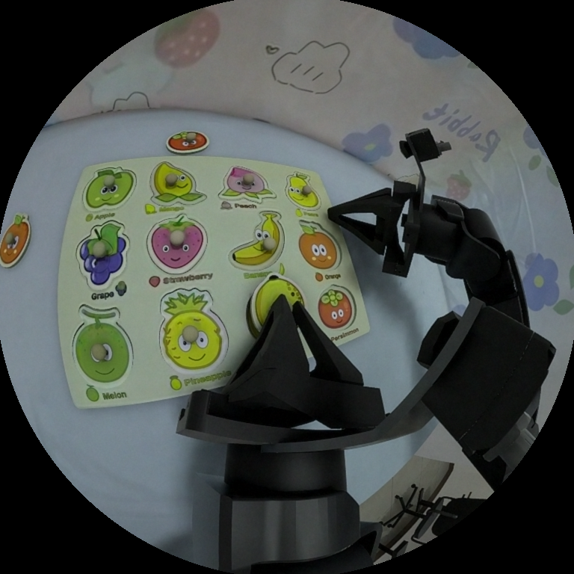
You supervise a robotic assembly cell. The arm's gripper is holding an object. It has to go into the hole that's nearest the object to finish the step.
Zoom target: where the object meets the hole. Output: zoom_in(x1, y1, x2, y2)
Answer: zoom_in(200, 200, 360, 360)
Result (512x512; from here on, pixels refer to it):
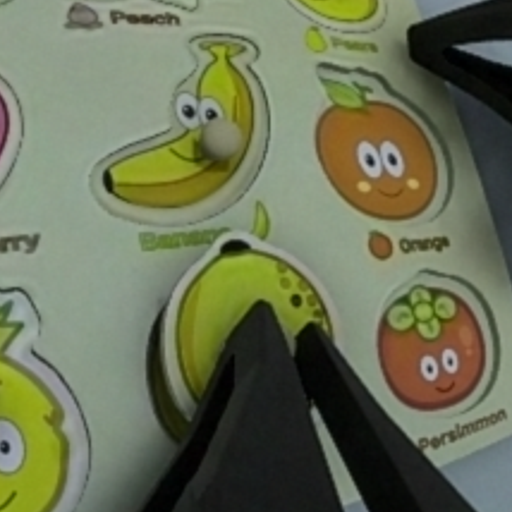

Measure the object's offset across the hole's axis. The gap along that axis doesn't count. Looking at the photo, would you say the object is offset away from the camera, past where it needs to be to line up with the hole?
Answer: Yes

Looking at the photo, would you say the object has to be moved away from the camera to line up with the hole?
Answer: No

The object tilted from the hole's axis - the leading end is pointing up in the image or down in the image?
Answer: Up

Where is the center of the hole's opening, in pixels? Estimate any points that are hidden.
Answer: (237, 373)

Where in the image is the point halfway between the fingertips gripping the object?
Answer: (275, 327)

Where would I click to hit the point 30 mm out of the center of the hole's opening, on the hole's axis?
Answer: (293, 355)

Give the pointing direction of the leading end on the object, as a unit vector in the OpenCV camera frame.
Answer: [-0.44, 0.20, 0.88]

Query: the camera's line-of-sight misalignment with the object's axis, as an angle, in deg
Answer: 25°

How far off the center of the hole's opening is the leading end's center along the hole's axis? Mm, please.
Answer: 8.6 mm

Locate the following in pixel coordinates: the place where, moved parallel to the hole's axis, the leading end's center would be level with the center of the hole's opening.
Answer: (239, 353)

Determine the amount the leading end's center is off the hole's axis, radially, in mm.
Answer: 5.3 mm
